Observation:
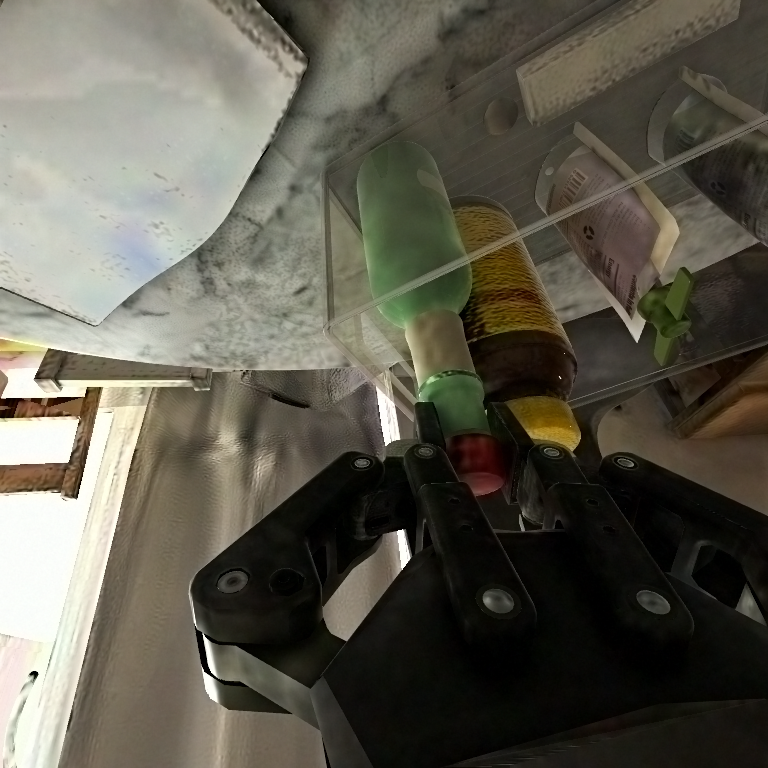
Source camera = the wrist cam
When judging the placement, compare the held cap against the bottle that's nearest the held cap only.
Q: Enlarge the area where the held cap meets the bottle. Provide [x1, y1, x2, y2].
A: [380, 380, 510, 510]
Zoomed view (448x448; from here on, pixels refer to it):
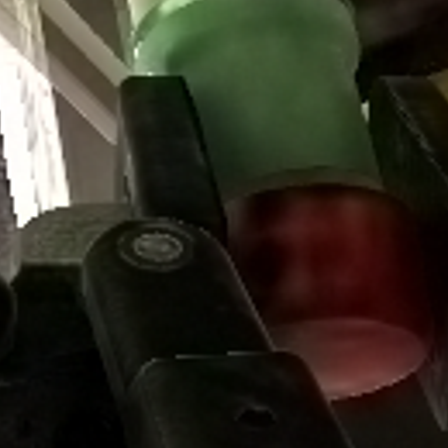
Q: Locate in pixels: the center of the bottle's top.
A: [286, 218]
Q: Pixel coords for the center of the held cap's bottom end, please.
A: [296, 238]
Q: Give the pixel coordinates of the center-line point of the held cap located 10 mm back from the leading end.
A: [310, 330]
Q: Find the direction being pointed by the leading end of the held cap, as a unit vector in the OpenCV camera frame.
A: [-0.03, -0.82, 0.58]
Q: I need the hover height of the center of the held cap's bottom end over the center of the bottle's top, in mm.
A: 6 mm
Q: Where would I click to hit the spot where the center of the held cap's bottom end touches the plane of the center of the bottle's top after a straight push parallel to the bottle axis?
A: [284, 188]
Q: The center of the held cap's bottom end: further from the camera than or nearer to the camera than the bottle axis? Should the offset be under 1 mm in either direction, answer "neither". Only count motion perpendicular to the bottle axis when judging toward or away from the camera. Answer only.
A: Nearer
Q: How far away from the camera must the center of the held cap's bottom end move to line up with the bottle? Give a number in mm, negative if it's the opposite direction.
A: 7
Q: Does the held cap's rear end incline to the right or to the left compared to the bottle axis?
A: Left
